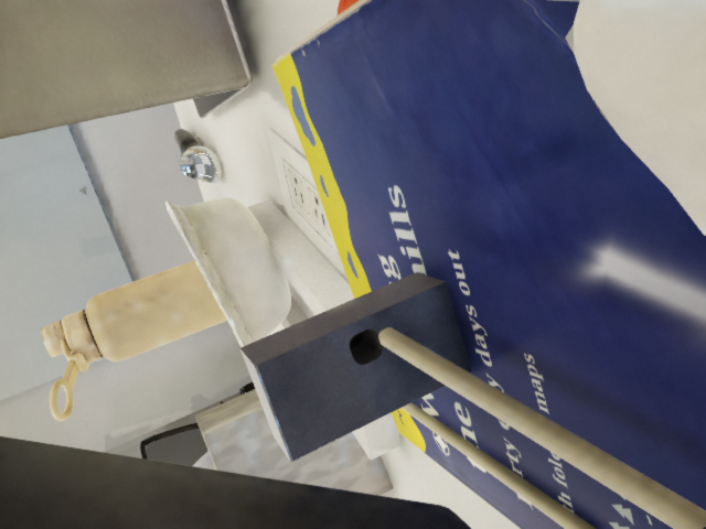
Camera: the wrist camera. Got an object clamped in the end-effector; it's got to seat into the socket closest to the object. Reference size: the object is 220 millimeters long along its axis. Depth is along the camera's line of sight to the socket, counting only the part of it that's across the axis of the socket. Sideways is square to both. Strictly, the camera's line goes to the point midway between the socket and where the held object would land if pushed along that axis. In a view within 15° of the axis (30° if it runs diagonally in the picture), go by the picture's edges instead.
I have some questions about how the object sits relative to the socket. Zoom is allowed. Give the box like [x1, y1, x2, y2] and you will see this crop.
[320, 280, 450, 410]
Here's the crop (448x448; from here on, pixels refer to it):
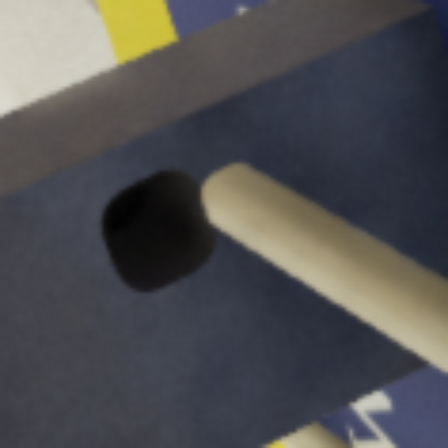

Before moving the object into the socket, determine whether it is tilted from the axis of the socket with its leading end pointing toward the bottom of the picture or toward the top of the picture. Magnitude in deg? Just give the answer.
Up, 1°

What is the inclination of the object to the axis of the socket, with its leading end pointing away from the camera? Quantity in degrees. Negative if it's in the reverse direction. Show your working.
If it were straight, the object would be seen about 28° from end-on
It's seen about 33° from end-on
Its back end leans 33 - 28 = 5° further from the camera, so its leading end points nearer to the camera
=> -5
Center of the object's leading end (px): (229, 194)
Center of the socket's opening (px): (159, 230)
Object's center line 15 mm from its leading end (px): (320, 248)
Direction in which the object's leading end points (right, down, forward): [-0.43, -0.19, 0.88]
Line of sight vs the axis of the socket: 26°
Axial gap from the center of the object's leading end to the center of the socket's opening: 8.2 mm
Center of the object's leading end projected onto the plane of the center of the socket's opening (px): (192, 173)
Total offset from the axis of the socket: 5.8 mm
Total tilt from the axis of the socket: 6°
